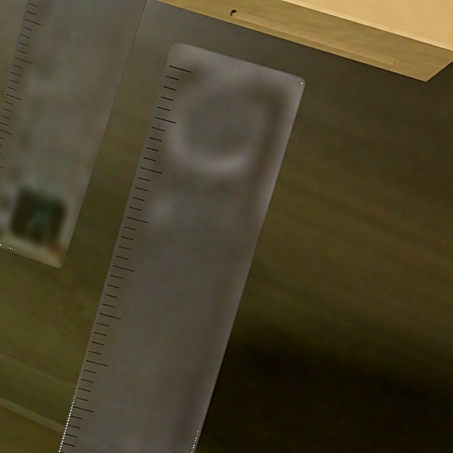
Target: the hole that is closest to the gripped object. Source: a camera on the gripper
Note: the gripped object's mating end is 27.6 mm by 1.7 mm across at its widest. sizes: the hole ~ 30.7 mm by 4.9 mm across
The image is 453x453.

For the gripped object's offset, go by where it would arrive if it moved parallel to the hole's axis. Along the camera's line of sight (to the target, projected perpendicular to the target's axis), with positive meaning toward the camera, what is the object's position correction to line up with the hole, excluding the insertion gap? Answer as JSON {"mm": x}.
{"mm": 11.3}

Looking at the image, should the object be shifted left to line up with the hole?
No

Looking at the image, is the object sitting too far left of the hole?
Yes

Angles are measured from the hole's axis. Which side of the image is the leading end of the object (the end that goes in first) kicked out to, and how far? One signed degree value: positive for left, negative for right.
4°
